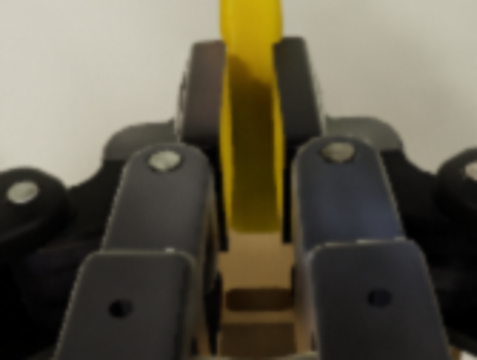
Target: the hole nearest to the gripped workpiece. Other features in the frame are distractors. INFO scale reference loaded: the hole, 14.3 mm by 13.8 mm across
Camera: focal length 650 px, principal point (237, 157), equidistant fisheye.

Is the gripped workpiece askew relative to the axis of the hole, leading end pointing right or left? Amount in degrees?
right, 1°
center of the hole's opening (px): (259, 299)
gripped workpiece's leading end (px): (258, 229)
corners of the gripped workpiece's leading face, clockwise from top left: (235, 221), (286, 221), (284, 236), (229, 237)
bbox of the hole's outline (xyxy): [224, 287, 294, 312]
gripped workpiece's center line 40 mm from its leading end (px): (251, 29)
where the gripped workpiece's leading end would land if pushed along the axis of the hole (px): (259, 298)
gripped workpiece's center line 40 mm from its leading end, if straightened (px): (255, 29)
